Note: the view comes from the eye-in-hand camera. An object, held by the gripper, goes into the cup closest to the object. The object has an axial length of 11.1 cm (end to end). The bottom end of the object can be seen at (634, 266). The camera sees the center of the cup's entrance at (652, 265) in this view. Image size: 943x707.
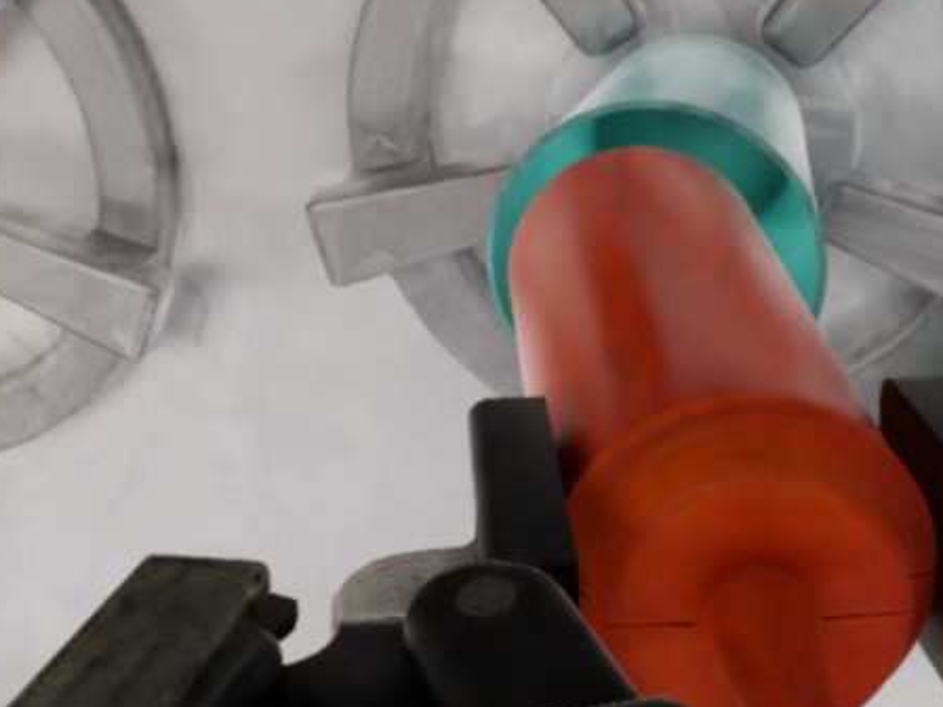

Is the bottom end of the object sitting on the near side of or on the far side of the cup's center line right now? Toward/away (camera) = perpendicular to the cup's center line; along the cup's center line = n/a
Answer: Near side
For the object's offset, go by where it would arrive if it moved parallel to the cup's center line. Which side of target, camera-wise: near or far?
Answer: Near.
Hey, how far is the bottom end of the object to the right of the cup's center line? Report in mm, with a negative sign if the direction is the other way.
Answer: -2
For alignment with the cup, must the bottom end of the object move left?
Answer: No
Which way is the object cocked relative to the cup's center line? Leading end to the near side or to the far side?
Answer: Far side
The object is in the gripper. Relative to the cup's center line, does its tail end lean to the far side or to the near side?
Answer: Near side
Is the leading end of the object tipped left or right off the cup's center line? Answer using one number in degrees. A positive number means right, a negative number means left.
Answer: -12.6
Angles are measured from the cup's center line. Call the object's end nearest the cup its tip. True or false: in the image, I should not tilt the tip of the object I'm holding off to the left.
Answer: True
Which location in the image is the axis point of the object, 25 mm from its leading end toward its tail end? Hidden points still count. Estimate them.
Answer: (658, 333)
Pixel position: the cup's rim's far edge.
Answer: (604, 404)
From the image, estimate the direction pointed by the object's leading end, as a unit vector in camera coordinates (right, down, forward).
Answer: [-0.01, -0.30, 0.95]
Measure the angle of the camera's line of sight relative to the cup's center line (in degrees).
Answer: 21.1
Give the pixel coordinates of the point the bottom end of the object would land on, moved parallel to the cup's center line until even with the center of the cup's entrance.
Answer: (643, 242)
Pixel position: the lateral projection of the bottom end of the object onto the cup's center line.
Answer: (644, 291)
